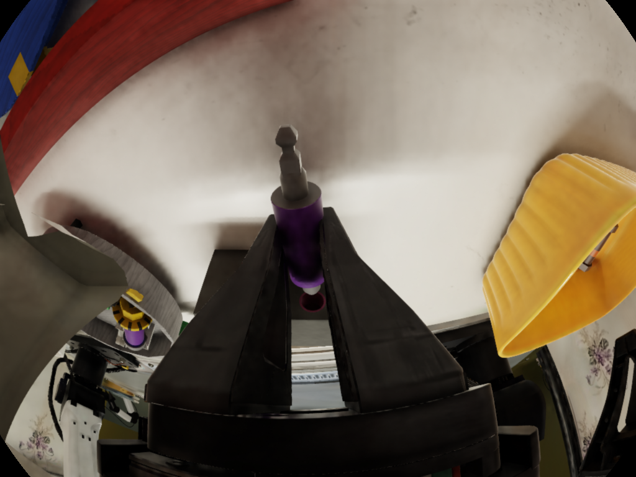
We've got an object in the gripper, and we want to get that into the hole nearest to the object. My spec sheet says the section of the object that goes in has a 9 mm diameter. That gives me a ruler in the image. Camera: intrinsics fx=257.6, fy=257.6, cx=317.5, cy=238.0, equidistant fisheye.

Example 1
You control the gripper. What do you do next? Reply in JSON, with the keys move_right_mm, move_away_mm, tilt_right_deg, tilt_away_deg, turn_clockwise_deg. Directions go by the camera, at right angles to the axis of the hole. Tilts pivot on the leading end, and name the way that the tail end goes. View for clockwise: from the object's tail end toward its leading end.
{"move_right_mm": 0.4, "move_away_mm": -2.8, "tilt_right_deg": 6, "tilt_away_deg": 1, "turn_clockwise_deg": 0}
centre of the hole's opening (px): [312, 301]
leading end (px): [312, 289]
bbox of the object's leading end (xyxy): [304, 284, 319, 296]
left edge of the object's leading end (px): [304, 290]
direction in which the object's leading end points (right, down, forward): [0.08, 0.72, 0.69]
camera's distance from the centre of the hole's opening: 13.5 cm
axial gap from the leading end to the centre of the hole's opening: 6.0 mm
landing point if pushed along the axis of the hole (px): [311, 296]
